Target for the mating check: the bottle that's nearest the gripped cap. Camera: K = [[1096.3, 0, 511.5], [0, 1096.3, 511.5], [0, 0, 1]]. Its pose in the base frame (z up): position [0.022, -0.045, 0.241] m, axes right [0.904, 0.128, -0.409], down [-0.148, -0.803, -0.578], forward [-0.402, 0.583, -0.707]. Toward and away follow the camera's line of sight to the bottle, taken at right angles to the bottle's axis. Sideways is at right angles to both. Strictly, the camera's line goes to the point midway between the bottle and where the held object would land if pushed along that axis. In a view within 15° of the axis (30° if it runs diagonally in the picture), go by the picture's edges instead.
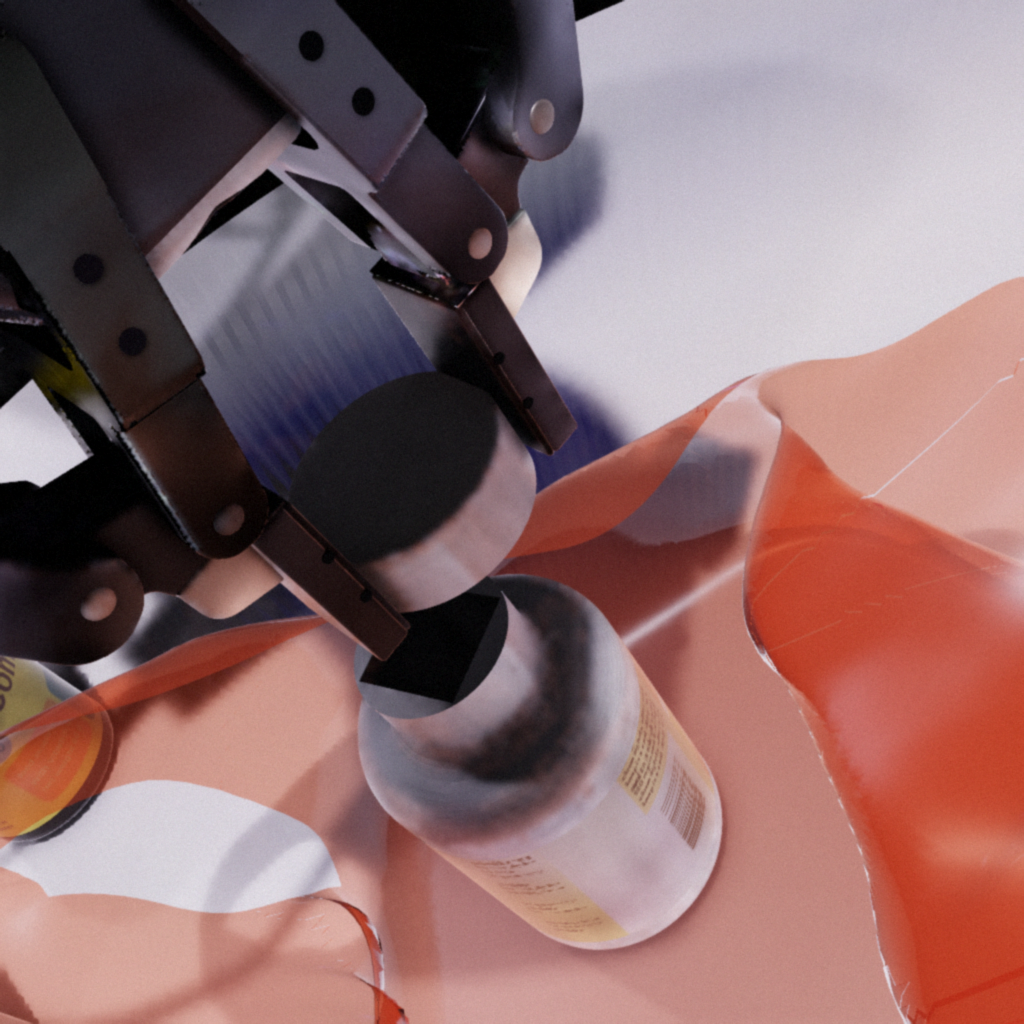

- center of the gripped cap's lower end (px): (431,512)
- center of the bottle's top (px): (429,639)
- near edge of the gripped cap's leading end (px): (488,574)
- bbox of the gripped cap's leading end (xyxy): [332, 422, 535, 612]
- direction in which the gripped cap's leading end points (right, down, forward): [0.42, 0.57, 0.71]
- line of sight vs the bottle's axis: 43°
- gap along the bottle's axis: 18 mm
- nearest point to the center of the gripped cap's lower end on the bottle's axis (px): (379,585)
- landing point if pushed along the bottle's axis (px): (476,570)

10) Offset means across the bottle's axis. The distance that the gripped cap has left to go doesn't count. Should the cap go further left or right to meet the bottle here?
left

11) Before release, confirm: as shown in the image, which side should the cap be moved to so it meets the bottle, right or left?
Left

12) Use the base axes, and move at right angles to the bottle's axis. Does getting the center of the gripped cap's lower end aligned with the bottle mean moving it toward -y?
yes

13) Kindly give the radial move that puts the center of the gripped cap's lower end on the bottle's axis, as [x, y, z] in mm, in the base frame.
[-7.2, -13.6, 0.0]

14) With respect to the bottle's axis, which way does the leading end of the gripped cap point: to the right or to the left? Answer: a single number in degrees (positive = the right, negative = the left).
1

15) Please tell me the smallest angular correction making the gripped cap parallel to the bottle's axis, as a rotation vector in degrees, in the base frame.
[-1, 1, 0]

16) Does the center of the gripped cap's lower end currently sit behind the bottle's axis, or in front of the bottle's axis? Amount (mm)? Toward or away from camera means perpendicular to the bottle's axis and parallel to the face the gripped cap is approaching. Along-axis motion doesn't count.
5 mm behind

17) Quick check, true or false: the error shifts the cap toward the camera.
False

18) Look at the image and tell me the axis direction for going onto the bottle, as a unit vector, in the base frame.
[0.00, 0.00, -1.00]

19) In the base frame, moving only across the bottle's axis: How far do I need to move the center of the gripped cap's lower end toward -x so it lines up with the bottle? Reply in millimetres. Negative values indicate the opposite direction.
7
